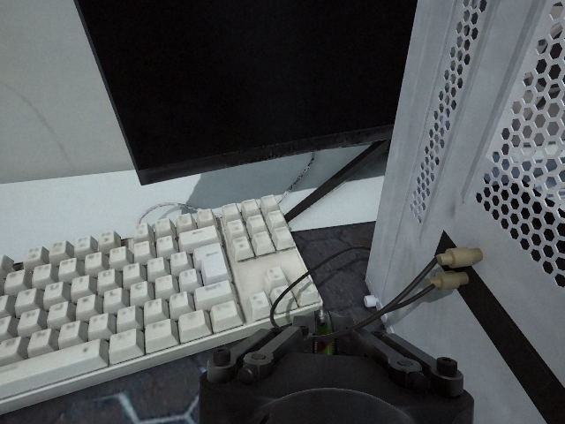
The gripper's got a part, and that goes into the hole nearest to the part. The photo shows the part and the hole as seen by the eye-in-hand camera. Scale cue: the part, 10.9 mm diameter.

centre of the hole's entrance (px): [316, 341]
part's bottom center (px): [321, 320]
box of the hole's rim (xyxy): [305, 332, 326, 351]
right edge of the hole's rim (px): [327, 342]
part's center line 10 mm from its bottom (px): [321, 310]
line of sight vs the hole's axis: 30 degrees
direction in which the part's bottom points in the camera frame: [0.02, 0.82, 0.57]
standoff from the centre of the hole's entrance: 12 mm
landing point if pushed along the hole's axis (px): [320, 330]

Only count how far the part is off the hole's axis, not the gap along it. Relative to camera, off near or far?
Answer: Far

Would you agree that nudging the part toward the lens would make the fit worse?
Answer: No

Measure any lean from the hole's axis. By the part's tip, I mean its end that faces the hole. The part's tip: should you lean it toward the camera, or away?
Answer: away

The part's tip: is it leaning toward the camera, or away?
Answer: toward

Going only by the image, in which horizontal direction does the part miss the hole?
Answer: Rightward

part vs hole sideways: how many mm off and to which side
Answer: 2 mm, right
